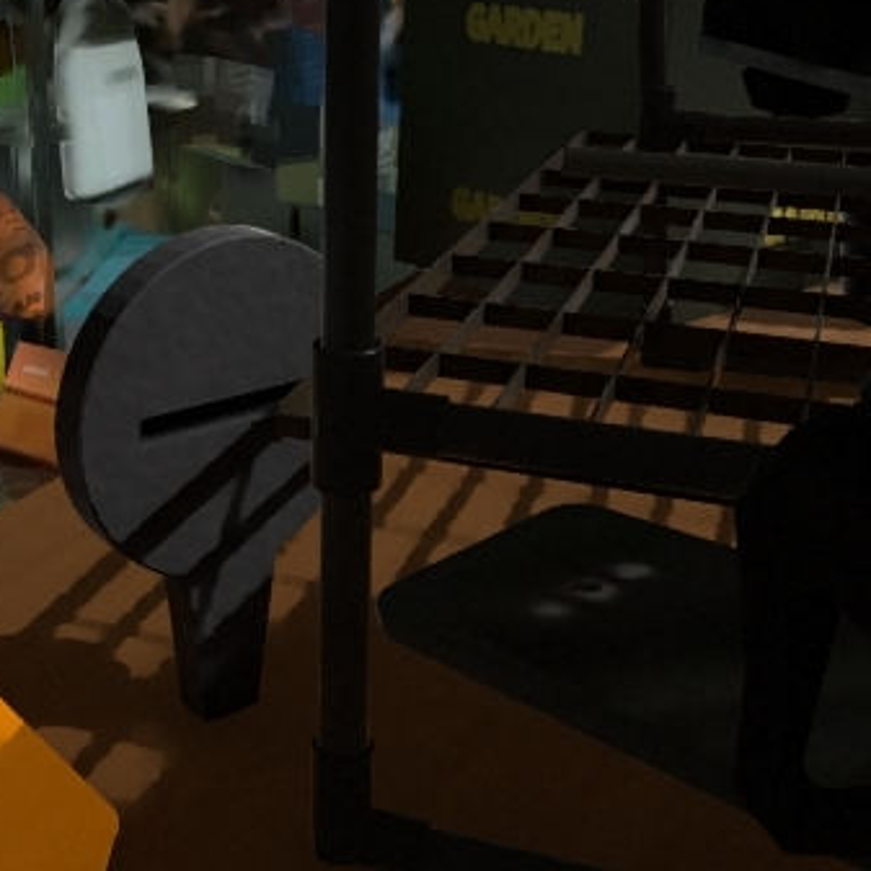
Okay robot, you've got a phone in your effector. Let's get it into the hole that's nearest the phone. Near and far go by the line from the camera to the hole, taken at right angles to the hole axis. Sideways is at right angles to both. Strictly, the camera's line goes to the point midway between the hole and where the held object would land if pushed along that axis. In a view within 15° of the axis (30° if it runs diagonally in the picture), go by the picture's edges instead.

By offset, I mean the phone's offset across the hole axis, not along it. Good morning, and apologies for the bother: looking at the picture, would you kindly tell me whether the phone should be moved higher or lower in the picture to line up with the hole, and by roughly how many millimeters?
Higher, by 7.0 mm

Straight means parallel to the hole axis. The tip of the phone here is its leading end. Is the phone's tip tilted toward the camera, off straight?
No.

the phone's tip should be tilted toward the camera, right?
yes

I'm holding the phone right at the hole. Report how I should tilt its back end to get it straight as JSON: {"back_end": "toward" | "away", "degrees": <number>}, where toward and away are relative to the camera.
{"back_end": "away", "degrees": 7}

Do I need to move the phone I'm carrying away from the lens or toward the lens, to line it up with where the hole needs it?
I need to move it away from the lens.

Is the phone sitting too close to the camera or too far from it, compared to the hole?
Too close

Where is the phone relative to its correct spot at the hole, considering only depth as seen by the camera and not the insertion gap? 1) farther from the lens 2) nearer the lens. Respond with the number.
2

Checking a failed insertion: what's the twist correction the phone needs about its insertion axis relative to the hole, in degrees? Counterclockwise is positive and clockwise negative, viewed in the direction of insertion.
-8°

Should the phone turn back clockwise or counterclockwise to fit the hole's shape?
clockwise

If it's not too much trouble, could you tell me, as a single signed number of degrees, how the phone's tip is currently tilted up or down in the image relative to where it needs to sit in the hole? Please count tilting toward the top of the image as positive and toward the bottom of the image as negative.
-5°
